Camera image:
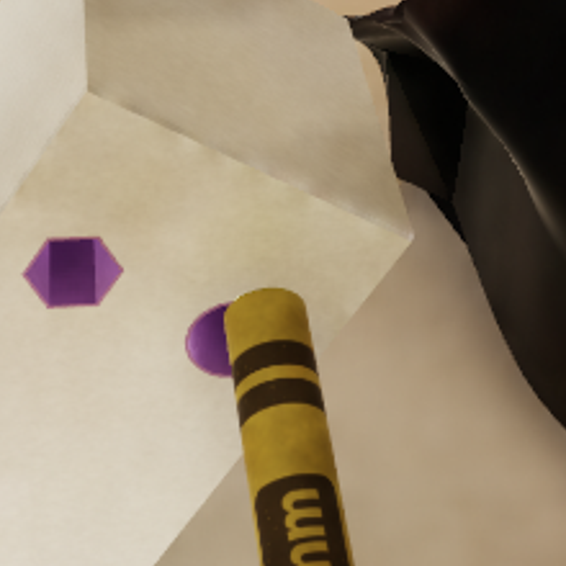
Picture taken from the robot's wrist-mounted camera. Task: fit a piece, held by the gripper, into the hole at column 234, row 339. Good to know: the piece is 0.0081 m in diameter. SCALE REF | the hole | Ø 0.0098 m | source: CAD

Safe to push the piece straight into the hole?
Not yet. Tilt the piece's back end 15 degrees toward the camera, pivoting on its leading end. Move the piece 3.5 mm left and 14.2 mm away from the camera. Then push it straight in.
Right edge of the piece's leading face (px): (305, 302)
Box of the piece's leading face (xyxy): [223, 285, 304, 333]
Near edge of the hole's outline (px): (228, 305)
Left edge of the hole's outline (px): (189, 348)
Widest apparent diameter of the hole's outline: 91 px
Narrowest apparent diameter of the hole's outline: 69 px
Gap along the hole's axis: 12.4 mm
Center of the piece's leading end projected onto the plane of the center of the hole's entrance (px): (250, 230)
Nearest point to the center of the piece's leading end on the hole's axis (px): (246, 423)
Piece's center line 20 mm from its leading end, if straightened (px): (290, 463)
